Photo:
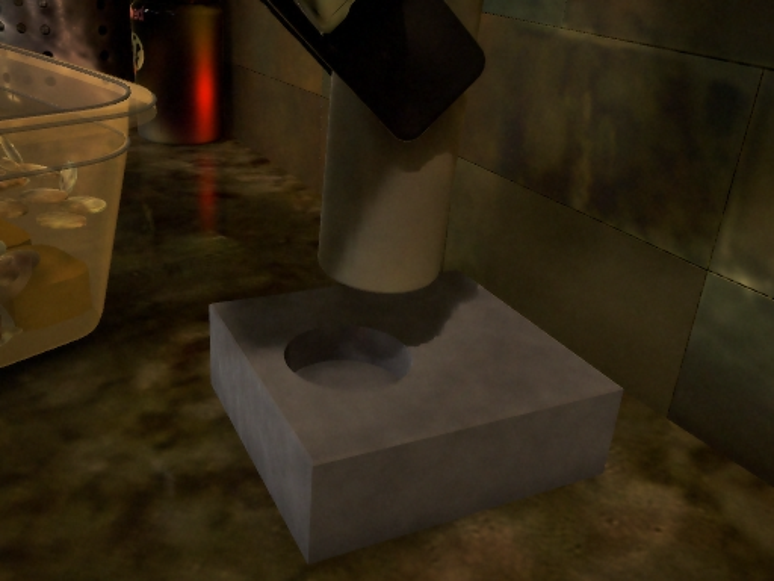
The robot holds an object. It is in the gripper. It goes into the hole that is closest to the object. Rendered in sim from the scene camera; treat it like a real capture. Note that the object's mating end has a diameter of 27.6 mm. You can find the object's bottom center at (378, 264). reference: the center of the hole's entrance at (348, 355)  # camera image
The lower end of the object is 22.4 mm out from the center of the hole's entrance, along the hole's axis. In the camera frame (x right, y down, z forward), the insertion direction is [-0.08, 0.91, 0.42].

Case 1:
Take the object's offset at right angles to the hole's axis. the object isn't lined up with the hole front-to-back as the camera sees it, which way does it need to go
forward, toward the camera

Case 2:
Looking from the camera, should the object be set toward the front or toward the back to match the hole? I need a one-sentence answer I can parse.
It should be set toward the front.

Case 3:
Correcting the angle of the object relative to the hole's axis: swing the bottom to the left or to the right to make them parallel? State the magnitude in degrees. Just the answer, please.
2 degrees right

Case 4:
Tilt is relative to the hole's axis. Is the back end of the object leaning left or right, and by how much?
Right, 2°

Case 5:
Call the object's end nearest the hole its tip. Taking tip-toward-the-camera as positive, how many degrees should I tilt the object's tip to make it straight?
4 degrees

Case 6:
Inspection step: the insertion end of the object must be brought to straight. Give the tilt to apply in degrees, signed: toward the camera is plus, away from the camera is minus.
4°
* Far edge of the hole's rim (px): (351, 325)
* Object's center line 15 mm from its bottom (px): (385, 203)
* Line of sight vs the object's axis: 63 degrees
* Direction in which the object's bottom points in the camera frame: [-0.11, 0.87, 0.48]
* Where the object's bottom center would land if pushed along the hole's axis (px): (371, 351)
